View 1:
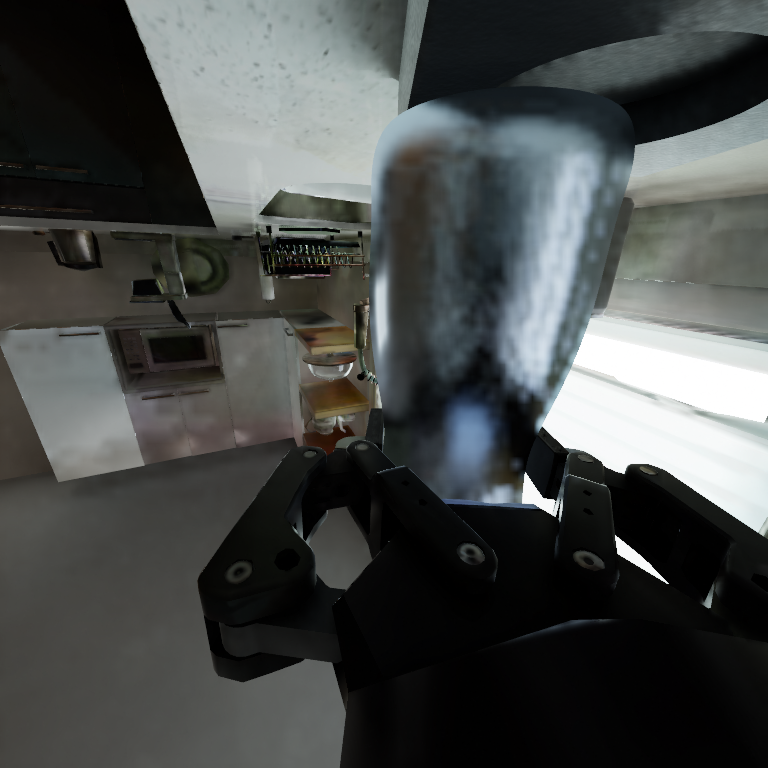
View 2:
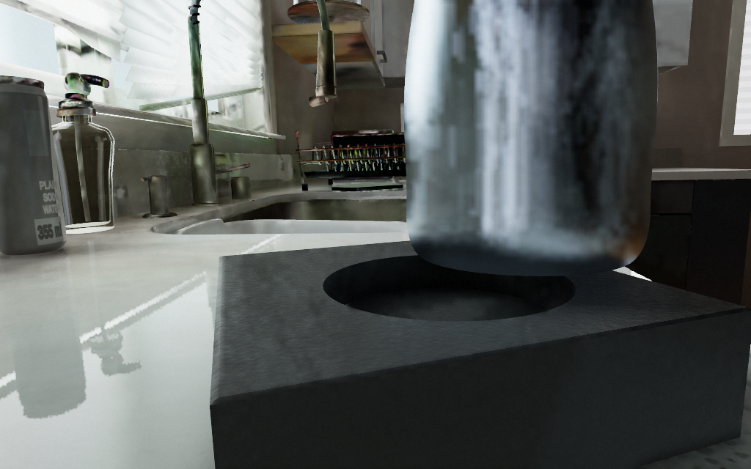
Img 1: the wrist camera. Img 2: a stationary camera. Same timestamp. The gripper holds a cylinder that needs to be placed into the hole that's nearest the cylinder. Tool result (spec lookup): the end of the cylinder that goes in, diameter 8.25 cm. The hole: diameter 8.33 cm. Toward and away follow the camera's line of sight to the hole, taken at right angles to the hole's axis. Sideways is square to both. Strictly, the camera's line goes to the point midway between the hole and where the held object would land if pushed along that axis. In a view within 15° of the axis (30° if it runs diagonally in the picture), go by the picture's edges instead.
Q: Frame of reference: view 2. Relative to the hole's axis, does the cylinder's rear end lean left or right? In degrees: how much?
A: 0 degrees
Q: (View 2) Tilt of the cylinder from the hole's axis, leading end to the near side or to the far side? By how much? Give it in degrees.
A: Near side, 2 degrees
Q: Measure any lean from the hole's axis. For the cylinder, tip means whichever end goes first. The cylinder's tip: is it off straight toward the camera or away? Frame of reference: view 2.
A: Toward, by 2°.
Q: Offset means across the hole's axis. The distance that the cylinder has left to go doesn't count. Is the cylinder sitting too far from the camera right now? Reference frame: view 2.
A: Yes
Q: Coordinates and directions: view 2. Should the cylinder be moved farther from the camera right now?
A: No
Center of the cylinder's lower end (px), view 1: (495, 134)
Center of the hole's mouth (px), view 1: (599, 115)
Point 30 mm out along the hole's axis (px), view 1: (576, 219)
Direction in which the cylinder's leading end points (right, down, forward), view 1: [0.03, -0.92, -0.39]
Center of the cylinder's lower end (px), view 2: (518, 255)
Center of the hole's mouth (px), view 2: (444, 279)
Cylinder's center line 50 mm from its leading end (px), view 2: (520, 117)
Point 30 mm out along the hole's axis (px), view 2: (444, 192)
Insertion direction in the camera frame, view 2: [0.02, 0.99, 0.16]
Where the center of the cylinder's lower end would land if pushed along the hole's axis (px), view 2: (518, 268)
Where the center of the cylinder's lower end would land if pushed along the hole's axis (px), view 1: (497, 115)
